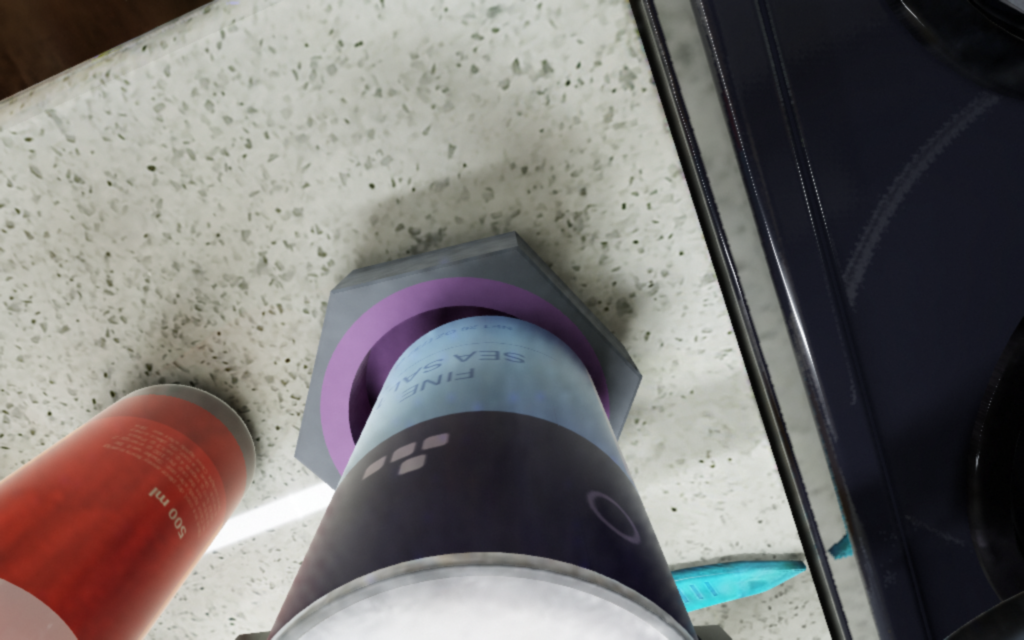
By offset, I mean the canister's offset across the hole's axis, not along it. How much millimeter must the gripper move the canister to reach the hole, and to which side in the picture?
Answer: 9.1 mm to the left
